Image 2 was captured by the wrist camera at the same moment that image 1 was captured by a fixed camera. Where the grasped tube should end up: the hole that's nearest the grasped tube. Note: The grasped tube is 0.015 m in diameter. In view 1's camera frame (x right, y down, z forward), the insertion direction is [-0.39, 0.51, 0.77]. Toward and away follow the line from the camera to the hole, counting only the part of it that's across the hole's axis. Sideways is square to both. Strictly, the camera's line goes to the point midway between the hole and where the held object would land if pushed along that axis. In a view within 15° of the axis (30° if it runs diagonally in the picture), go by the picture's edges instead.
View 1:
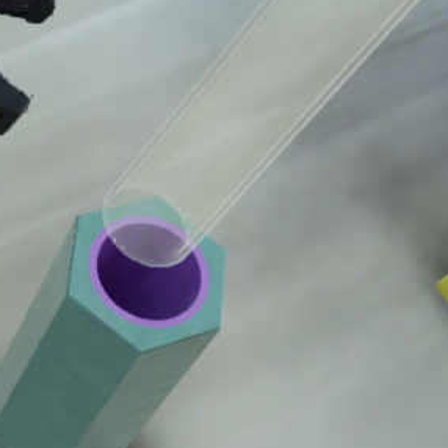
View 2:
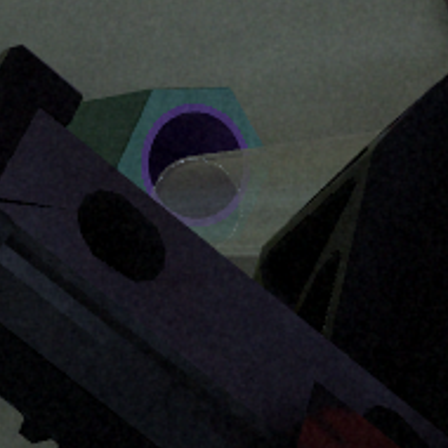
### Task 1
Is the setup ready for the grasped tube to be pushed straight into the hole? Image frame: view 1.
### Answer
Not yet. Tilt the grasped tube's back end 6° left and 9° toward the camera, pivoting on its leading end. Shift the grasped tube 4.0 mm right and 5.0 mm toward the camera. Then push it straight in.
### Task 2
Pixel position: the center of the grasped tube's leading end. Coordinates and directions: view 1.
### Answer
[146, 225]
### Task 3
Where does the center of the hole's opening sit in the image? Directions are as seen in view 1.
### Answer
[149, 270]
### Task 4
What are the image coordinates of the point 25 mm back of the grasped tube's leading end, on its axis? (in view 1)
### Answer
[228, 129]
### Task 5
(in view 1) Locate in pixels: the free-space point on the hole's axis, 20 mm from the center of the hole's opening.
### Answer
[193, 203]
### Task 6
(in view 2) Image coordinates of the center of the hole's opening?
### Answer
[196, 165]
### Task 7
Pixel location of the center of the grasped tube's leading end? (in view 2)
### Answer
[197, 205]
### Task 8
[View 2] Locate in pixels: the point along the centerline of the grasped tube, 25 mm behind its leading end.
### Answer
[248, 202]
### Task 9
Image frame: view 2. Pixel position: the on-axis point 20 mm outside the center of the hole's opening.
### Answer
[259, 157]
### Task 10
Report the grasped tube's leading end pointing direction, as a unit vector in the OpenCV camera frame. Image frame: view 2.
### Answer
[-0.28, 0.15, 0.95]
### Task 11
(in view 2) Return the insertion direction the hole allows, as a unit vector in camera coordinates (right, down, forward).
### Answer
[-0.45, 0.15, 0.88]
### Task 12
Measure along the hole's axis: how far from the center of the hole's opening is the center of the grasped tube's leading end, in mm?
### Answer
2.5 mm
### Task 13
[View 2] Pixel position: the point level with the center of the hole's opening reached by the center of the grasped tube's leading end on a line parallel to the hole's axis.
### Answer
[190, 206]
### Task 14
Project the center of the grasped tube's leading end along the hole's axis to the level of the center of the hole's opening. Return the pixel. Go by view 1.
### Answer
[141, 233]
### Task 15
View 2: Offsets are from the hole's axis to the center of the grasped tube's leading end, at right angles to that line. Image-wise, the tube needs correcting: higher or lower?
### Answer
Higher
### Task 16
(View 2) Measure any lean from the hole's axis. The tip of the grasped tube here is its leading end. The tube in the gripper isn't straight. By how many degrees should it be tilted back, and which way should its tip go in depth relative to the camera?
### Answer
11°, tip toward the camera
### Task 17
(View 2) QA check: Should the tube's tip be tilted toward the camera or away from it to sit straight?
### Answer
The tip should be tilted 11° toward the camera.
